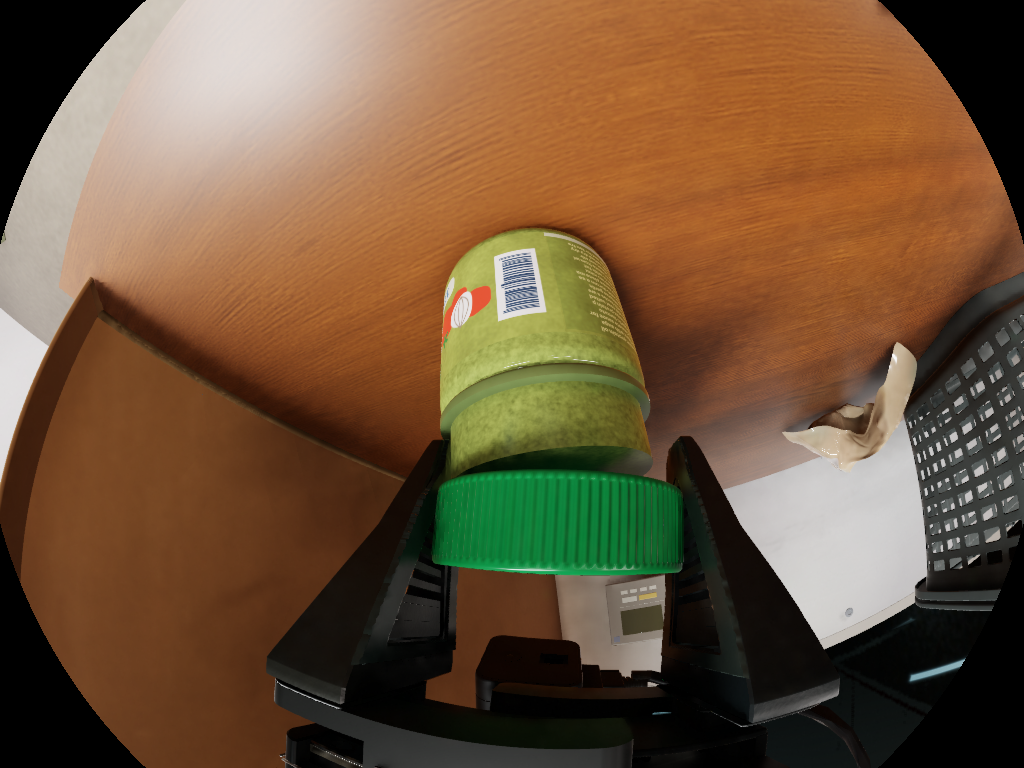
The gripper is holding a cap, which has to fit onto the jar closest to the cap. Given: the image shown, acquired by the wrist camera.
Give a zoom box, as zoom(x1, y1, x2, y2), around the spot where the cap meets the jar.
zoom(290, 280, 670, 660)
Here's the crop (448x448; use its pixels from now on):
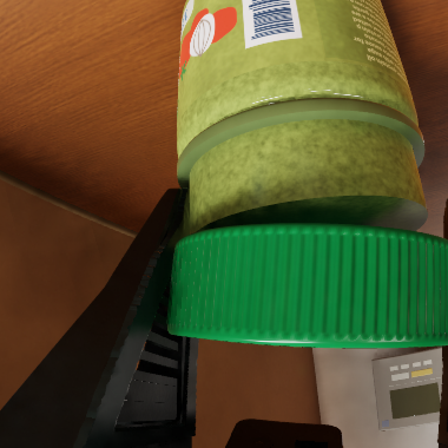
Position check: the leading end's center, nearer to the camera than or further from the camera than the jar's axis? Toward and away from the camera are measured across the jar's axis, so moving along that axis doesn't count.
nearer
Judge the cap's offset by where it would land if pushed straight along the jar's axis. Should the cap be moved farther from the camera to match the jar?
Yes
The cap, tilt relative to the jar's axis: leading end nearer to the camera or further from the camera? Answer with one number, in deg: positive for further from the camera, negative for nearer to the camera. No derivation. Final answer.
0
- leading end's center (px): (318, 262)
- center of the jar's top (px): (309, 240)
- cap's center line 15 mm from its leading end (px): (315, 325)
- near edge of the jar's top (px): (303, 198)
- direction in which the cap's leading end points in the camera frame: [0.08, -0.87, 0.49]
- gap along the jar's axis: 7.0 mm
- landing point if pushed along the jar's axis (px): (315, 235)
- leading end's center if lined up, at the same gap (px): (313, 267)
